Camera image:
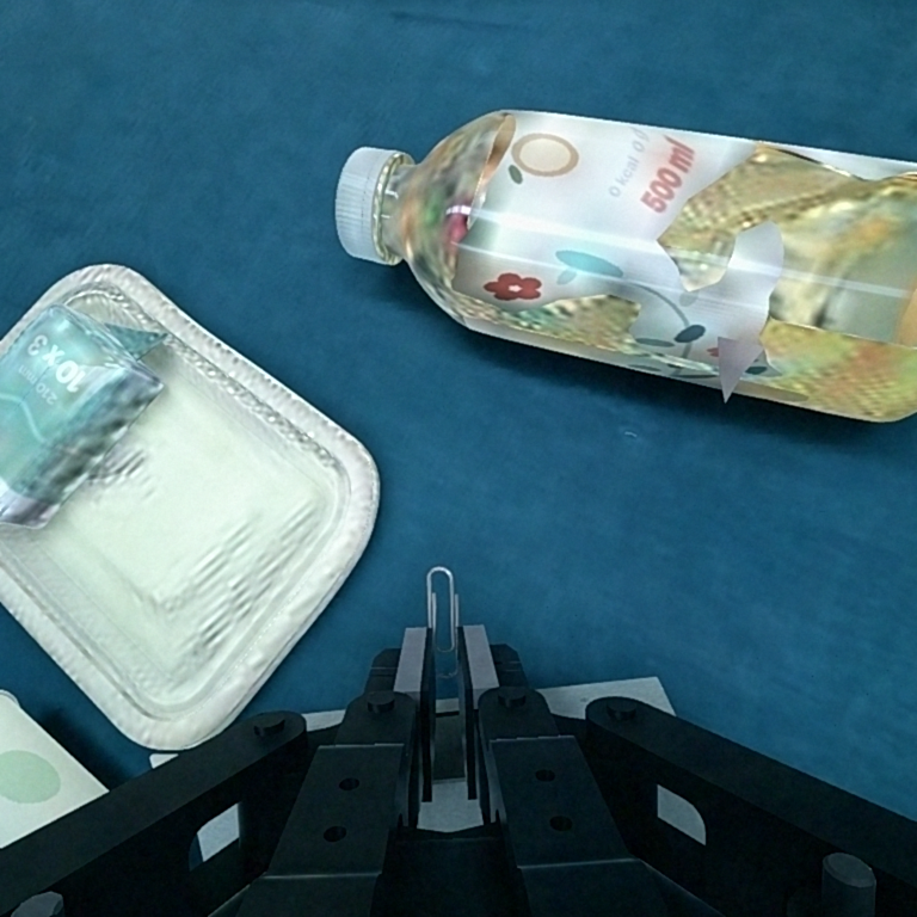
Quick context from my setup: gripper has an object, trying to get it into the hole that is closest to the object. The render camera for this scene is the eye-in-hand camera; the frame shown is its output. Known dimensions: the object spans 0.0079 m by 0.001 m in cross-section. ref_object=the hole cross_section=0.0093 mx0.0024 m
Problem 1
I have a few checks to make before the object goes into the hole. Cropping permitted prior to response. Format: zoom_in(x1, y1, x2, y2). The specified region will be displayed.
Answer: zoom_in(350, 530, 570, 750)
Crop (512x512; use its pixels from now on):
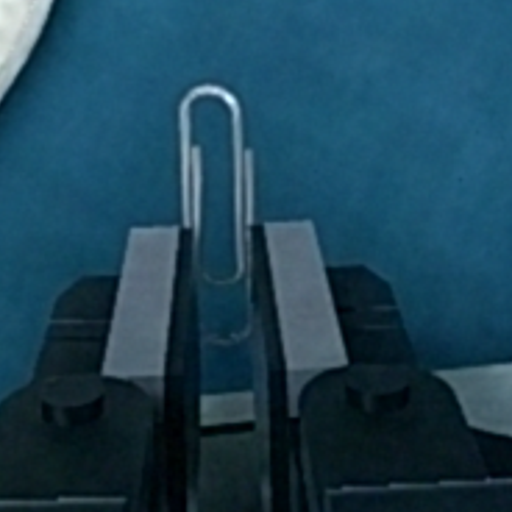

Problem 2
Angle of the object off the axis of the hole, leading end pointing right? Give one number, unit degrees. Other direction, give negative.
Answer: -7.5

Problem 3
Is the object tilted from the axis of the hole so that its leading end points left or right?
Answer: left

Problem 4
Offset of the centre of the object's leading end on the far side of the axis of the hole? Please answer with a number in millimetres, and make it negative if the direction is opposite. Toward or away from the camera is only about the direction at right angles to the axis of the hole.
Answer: -4.8

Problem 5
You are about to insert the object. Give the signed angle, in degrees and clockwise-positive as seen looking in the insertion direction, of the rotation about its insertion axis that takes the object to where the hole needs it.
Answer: -8.8°

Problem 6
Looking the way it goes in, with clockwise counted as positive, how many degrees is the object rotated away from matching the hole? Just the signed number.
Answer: +8.8

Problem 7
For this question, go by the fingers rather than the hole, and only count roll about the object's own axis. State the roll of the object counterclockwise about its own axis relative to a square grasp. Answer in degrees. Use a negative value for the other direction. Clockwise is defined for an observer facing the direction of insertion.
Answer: -16.6
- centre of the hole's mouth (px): [215, 429]
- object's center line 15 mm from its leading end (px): [218, 210]
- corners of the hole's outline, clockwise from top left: [176, 428], [257, 420], [255, 431], [173, 439]
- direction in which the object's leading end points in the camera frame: [0.03, 1.00, 0.09]
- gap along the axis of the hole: 11.6 mm
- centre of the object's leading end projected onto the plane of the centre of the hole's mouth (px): [240, 447]
